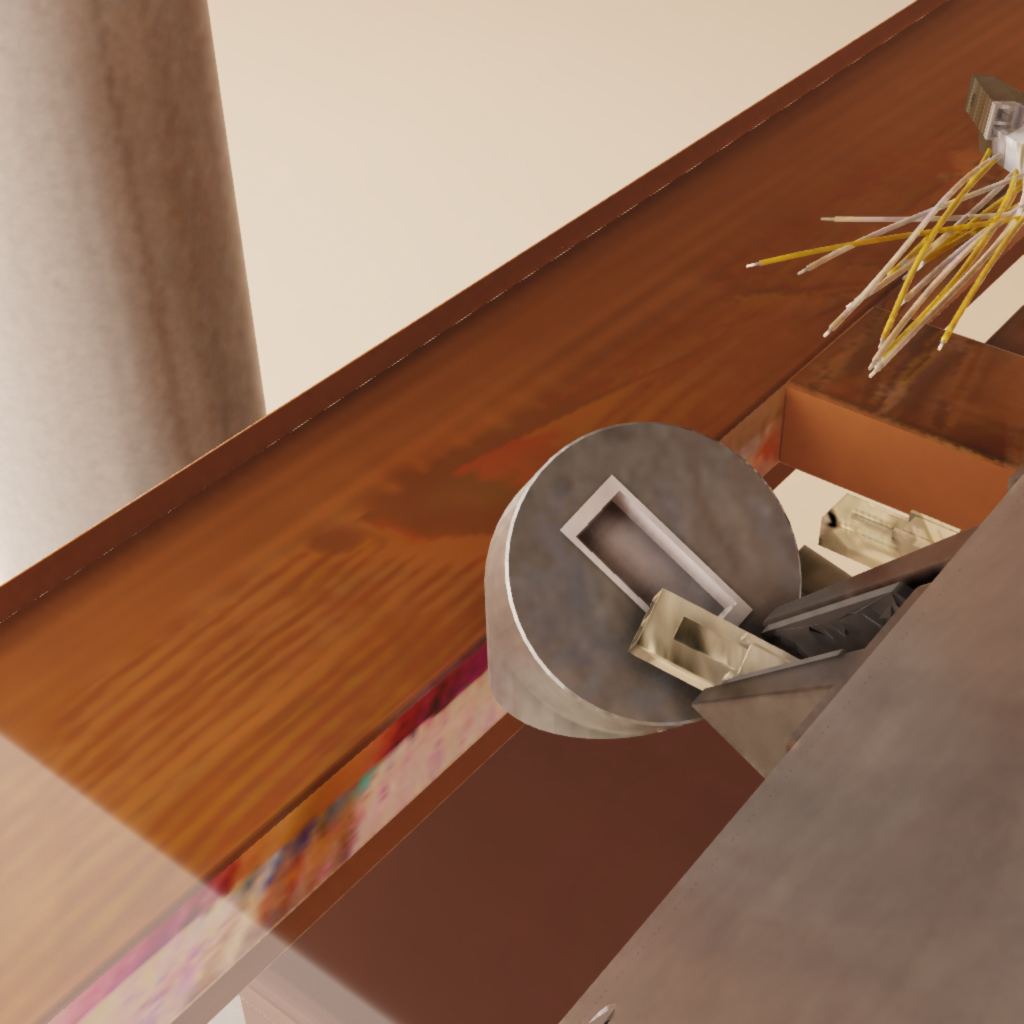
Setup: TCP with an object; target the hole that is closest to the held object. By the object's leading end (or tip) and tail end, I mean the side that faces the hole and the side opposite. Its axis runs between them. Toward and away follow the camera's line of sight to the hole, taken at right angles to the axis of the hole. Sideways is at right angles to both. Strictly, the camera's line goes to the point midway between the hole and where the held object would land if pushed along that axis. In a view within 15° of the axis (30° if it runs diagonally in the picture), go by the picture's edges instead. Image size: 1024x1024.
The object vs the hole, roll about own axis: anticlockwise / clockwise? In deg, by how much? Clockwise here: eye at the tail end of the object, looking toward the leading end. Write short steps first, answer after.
Across its leading end, its midline runs from [640, 624] to [784, 699]
Matched to the hole, that would run from [652, 607] to [773, 717]
So it's rolled about 16° anticlockwise
Final answer: anticlockwise, 16°

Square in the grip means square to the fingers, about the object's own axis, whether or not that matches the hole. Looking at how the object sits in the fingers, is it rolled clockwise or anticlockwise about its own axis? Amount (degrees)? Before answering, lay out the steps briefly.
Across its leading end, its midline runs from [640, 624] to [784, 699]
Square in the fingers, that would run from [652, 606] to [773, 717]
So it's rolled about 16° anticlockwise
Final answer: anticlockwise, 16°

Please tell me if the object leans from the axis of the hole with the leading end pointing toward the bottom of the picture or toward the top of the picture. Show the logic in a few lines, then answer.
Leading end at [712, 661]
10 mm back along its center line: [728, 651]
If it were straight, that would be at [732, 654]
The difference has a component of 5.0 px toward the top of the picture
At about 6.07 px/mm, that's 5.0 / 6.07 = 0.8 mm
Its tail end leans asin(0.8 / 10) = 5° that way, so its leading end points toward the bottom of the picture
Final answer: down
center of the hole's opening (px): [657, 570]
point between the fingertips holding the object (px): [784, 702]
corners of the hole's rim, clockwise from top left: [619, 490], [737, 602], [695, 650], [576, 536]
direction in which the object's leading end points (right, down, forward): [-0.14, 0.27, 0.95]
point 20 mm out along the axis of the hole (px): [692, 548]
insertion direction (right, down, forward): [-0.20, 0.21, 0.96]
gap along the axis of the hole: 6.5 mm
